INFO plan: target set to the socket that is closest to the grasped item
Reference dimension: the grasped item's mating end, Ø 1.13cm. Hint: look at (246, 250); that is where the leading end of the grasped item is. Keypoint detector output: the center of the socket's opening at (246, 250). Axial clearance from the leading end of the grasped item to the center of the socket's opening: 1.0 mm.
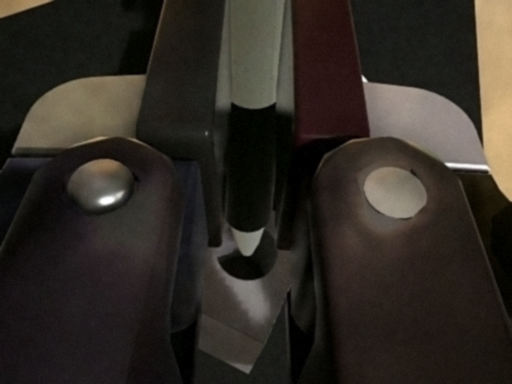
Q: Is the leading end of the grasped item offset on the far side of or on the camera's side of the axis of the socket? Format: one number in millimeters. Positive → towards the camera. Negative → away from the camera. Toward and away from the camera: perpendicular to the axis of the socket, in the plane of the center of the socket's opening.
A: 0
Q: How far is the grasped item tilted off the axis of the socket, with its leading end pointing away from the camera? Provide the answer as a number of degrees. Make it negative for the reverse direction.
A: -4.0
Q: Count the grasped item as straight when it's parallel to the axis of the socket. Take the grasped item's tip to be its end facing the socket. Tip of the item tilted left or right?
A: Right
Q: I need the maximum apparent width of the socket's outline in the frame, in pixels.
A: 63
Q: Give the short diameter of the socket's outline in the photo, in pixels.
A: 57
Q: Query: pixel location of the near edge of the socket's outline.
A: (239, 279)
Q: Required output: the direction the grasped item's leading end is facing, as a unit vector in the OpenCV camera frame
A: [-0.03, 0.60, 0.80]
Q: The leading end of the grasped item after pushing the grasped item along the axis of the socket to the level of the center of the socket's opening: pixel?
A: (246, 251)
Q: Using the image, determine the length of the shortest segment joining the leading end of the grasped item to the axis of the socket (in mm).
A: 0
